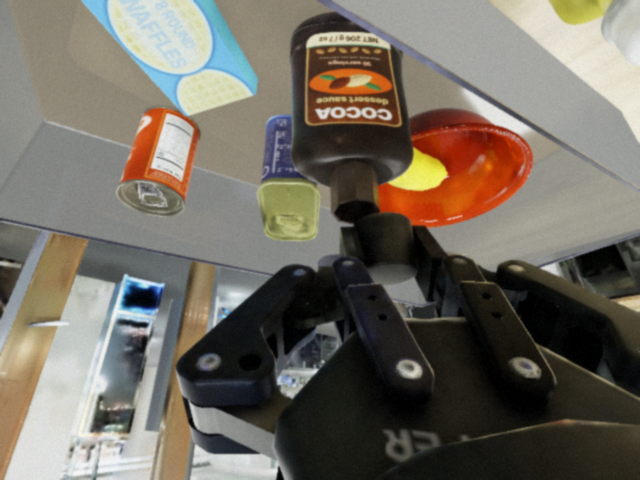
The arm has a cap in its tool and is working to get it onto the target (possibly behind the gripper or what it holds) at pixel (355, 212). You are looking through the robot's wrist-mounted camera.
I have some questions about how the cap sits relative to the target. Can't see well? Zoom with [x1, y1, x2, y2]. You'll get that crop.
[290, 160, 440, 310]
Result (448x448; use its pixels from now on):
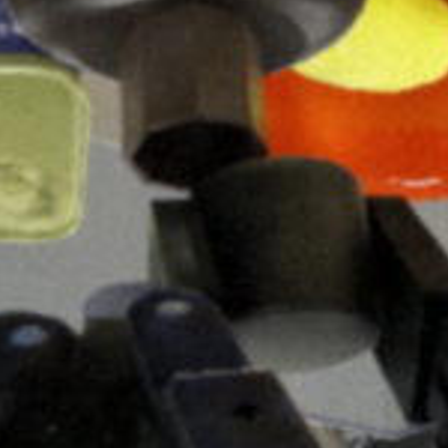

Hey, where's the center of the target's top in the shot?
(195, 156)

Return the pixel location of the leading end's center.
(271, 201)

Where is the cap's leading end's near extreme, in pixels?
(271, 154)

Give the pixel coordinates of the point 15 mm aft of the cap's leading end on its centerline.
(280, 281)

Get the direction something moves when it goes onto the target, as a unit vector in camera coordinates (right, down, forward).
[0.00, -0.89, 0.46]

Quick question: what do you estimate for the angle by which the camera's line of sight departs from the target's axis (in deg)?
58

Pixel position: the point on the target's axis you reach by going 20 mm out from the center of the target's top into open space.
(201, 260)

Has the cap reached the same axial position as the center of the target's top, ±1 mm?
no

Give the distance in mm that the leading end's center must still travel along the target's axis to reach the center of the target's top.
7.8 mm

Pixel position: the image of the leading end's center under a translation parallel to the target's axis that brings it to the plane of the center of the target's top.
(268, 162)

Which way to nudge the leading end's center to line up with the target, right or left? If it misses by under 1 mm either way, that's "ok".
left

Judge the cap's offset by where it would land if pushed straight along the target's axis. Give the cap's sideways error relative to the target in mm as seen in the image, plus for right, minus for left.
+12.3 mm

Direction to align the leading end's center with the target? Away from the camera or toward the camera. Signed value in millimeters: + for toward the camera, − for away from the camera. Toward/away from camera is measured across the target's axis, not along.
4.1
